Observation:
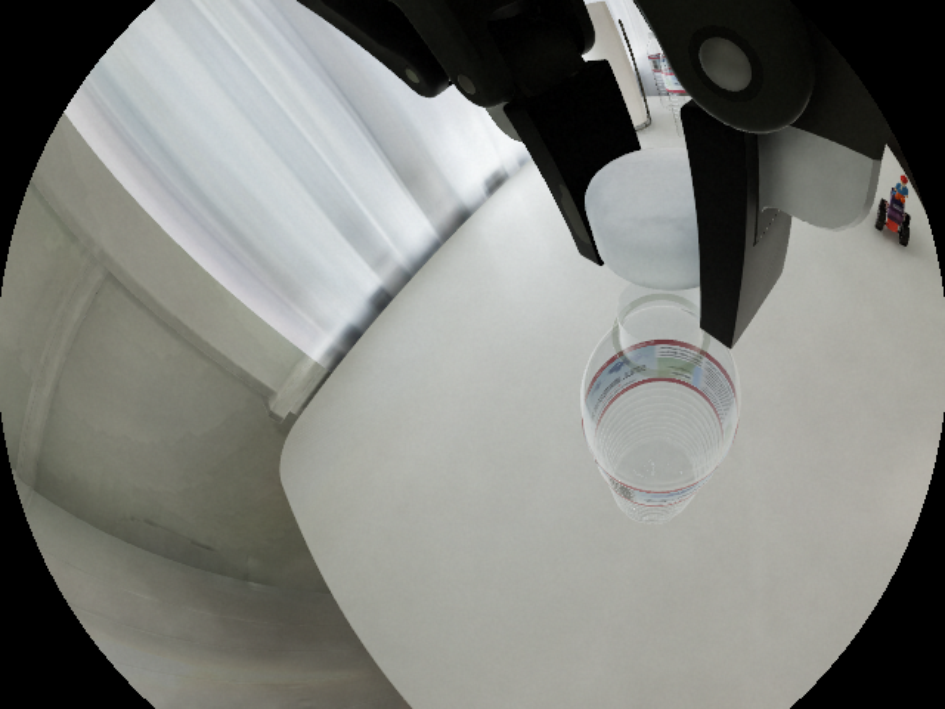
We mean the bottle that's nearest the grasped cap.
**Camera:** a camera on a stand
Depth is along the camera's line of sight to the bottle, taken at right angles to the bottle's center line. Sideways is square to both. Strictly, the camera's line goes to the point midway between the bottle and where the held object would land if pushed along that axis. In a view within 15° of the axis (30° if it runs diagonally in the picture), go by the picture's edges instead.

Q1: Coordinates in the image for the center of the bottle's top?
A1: (659, 306)
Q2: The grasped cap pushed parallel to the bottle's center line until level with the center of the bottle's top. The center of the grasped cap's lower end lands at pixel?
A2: (674, 317)
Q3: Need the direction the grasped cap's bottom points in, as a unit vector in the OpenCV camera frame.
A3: [0.50, 0.49, 0.71]
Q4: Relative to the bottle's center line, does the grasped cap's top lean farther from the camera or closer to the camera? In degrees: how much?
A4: 4° closer
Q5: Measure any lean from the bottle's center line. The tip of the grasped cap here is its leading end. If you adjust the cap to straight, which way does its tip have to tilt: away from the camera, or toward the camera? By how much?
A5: Toward the camera, 4 degrees
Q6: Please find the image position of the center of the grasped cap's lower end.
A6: (669, 233)
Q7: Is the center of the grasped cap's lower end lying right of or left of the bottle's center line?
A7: right
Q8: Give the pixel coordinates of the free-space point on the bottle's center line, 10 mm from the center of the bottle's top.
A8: (657, 276)
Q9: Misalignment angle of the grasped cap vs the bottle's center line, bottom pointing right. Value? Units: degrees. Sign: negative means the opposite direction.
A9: +1
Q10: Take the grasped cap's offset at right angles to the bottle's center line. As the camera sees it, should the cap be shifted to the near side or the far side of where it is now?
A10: the far side
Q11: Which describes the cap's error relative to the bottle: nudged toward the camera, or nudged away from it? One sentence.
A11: It's nudged toward the camera.
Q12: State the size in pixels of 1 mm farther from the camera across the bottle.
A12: 3.1
